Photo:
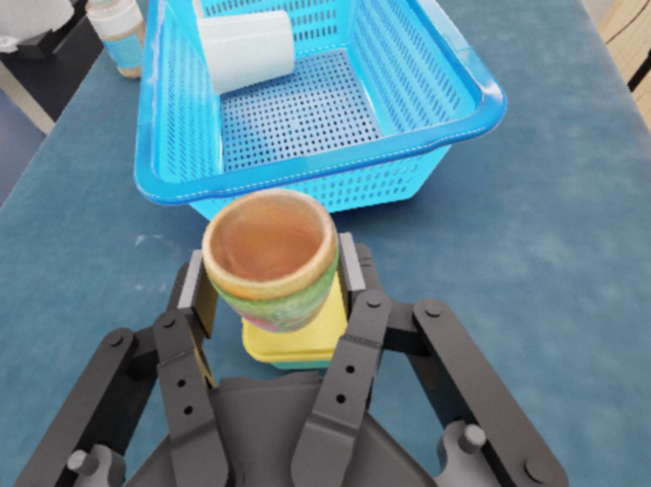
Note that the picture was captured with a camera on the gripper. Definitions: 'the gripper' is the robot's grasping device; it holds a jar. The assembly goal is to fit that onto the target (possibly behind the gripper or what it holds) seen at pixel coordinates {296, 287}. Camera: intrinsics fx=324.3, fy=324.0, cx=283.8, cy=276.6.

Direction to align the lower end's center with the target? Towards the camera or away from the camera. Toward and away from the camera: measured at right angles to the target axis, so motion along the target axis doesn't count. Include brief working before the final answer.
Lower end at (284, 297), target at (296, 287)
Gap along the axis ≈ 29.8 mm
Pushed straight on, it lands at (290, 316)
Its miss has a component of 25.7 px towards the camera
Scale that way ≈ 1.43 px/mm
Offset = 25.7 / 1.43 = 18.0 mm
So: away
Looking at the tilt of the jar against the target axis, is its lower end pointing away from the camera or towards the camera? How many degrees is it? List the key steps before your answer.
Lower end at (284, 297)
50 mm back along its center line: (267, 235)
If it were straight, that would be at (266, 249)
The difference has a component of 13.9 px away from the camera
At about 1.96 px/mm, that's 13.9 / 1.96 = 7.1 mm
Its top leans asin(7.1 / 50) = 8° that way, so its lower end points towards the camera
So: 8 deg towards
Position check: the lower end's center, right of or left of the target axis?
left
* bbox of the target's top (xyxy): [244, 230, 355, 353]
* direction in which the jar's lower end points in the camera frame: [0.14, 0.58, 0.80]
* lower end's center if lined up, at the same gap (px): (291, 265)
